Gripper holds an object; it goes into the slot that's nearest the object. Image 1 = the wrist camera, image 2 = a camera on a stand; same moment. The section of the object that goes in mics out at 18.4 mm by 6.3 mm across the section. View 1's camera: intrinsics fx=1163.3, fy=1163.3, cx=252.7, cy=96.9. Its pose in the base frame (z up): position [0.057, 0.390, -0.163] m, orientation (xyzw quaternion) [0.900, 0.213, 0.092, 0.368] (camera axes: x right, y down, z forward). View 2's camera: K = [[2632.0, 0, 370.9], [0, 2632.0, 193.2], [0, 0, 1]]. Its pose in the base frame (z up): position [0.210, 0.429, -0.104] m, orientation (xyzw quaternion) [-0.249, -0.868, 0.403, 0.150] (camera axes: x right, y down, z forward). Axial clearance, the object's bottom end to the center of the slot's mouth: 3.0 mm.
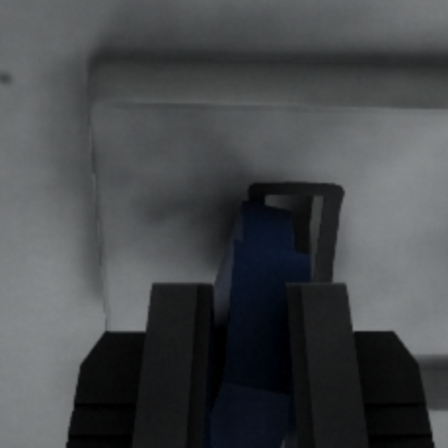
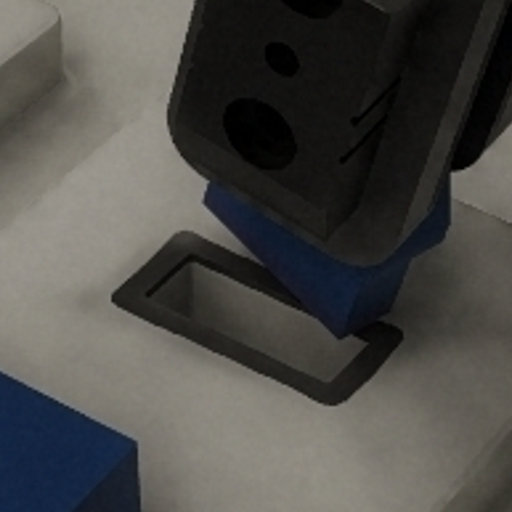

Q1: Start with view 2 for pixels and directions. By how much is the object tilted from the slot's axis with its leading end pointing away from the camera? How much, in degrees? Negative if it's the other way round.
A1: 7
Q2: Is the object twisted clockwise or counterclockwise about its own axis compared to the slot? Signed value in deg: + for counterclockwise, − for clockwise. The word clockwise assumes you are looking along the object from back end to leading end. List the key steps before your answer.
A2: Across its leading end, its midline runs from (227, 189) to (365, 326)
Matched to the slot, that would run from (211, 199) to (380, 314)
So it's rolled about 13° clockwise
Final answer: -13
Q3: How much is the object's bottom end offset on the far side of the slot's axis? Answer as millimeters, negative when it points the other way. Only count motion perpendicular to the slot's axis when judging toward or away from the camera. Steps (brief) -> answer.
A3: View 2: leading end at (295, 256), slot at (257, 316)
View 1: leading end at (247, 261), slot at (290, 244)
Let g be the gap along the axis, d the offset away from view 2's camera, and s the offset to the right in view 2
s ≈ 3.0 mm
In view 2 it looks 5.4 mm out along the axis: 0.75 g + 0.67 d - 0.01 s = 5.4
In view 1 it looks -5.5 mm across the axis (right is positive): -0.89 d - 0.45 s = -5.5
Solving: g = 3.1 mm, d = 4.7 mm
Final answer: 4.7
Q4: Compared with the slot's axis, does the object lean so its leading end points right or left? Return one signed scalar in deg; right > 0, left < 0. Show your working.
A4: Leading end at (295, 256)
10 mm back along its center line: (323, 179)
If it were straight, that would be at (300, 167)
The difference has a component of 23.2 px right
At about 11.77 px/mm, that's 23.2 / 11.77 = 2.0 mm
Its back end leans asin(2.0 / 10) = 12° that way, so its leading end points left
Final answer: -12
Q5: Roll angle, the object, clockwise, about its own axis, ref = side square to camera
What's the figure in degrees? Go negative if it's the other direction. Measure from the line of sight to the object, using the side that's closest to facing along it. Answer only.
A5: 33
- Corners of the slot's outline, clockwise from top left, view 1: (265, 194), (325, 195), (313, 289), (257, 288)
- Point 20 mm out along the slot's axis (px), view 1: (295, 380)
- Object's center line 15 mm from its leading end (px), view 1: (248, 344)
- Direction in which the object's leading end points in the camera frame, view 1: [-0.01, -0.52, 0.85]
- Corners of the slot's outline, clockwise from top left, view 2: (141, 296), (190, 251), (375, 336), (328, 385)
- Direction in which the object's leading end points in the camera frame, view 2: [-0.25, 0.67, 0.70]
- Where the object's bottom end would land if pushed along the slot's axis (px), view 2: (294, 282)
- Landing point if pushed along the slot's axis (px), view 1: (247, 242)
